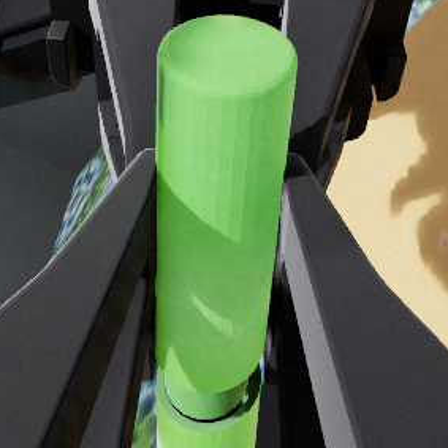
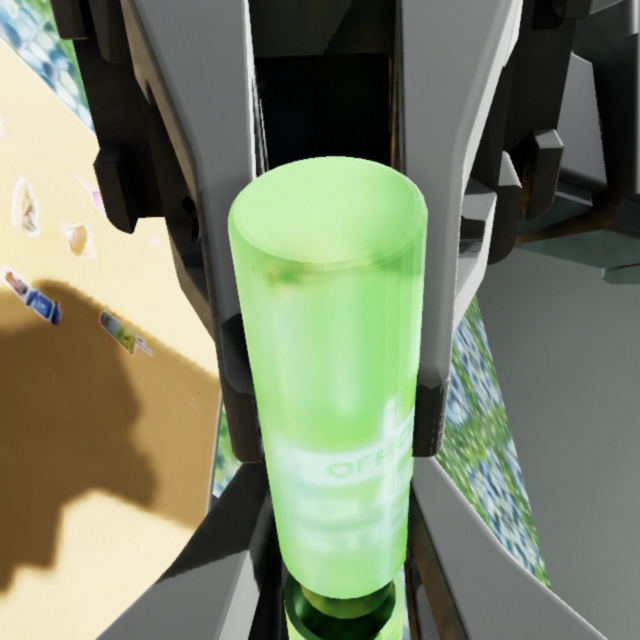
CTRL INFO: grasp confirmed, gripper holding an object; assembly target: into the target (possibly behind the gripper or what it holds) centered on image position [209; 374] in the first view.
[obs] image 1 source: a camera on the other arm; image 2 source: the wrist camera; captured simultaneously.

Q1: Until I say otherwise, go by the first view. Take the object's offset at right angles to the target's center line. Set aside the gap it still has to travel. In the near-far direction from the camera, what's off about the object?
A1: It's too near the camera.
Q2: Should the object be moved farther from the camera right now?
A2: Yes
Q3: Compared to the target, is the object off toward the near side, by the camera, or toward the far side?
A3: Toward the near side, 1.8 mm.
